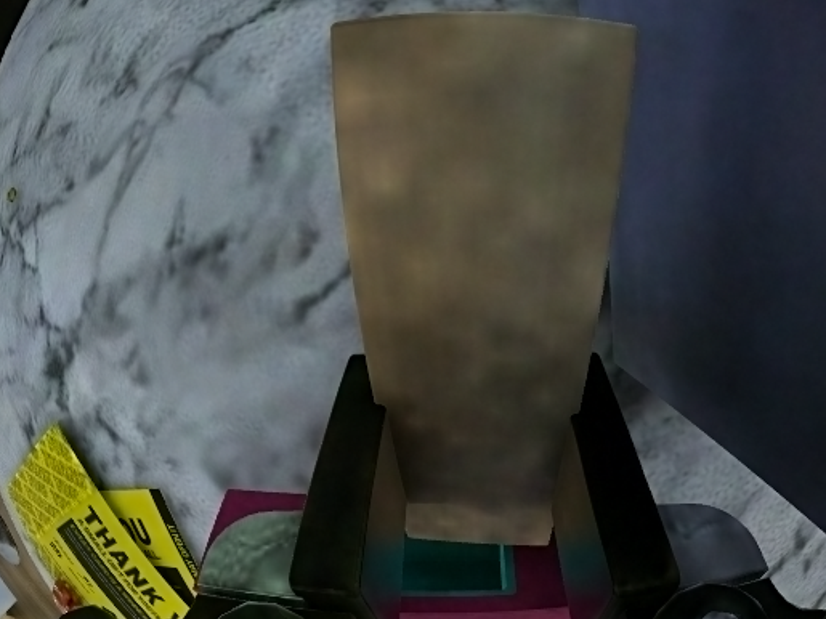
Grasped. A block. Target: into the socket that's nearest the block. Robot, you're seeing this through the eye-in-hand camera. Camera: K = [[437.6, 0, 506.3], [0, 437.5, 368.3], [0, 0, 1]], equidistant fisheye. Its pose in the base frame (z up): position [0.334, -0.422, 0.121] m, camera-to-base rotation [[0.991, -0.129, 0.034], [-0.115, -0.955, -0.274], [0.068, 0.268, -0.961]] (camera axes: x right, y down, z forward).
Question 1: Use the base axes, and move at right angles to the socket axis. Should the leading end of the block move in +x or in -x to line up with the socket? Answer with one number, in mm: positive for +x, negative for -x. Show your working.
Move right ≈ -10.1 mm, along [0.99, -0.06, -0.11]
Move away from the camera ≈ -2.4 mm, along [-0.08, 0.40, -0.92]
x: -10.1 × 0.99 + -2.4 × -0.08 = -9.8 mm
Answer: -9.8
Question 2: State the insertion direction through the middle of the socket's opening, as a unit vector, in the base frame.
[-0.10, -0.92, -0.39]
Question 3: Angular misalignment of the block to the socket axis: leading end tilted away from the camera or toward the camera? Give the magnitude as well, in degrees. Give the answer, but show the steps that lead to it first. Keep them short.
If it were straight, the block would be seen about 33° from end-on
It's seen about 33° from end-on
Its back end leans 33 - 33 = 0°
Answer: 0 degrees
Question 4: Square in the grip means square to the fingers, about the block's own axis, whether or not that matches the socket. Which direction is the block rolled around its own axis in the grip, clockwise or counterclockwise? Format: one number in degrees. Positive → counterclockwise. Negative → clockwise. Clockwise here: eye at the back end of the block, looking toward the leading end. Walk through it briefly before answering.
Across its leading end, its midline runs from (413, 505) to (547, 513)
Square in the fingers, that would run from (412, 511) to (546, 507)
So it's rolled about 6° clockwise
Answer: -6
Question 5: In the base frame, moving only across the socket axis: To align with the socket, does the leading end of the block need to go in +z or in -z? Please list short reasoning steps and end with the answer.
Move right ≈ -10.1 mm, along [0.99, -0.06, -0.11]
Move away from the camera ≈ -2.4 mm, along [-0.08, 0.40, -0.92]
z: -10.1 × -0.11 + -2.4 × -0.92 = 3.3 mm
Answer: +z
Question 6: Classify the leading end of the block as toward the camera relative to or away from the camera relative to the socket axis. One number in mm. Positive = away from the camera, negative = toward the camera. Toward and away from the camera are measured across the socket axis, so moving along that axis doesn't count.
2.4
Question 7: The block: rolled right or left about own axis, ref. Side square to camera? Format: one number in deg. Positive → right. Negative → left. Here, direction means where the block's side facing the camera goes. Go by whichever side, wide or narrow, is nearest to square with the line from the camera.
-4
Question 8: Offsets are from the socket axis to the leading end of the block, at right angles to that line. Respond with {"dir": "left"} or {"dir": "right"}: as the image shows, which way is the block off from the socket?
{"dir": "right"}
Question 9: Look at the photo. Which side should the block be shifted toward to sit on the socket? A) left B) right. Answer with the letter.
A
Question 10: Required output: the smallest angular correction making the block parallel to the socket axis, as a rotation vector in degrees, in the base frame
[-1, 0, 1]
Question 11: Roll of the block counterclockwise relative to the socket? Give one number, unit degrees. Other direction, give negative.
-5
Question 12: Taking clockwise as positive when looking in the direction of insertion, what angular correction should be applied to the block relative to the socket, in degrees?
-5°
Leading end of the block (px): (479, 510)
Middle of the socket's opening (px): (432, 551)
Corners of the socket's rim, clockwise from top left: (369, 514), (501, 512), (506, 589), (359, 588)
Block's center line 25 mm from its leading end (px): (479, 416)
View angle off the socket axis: 29 degrees
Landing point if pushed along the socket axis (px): (481, 534)
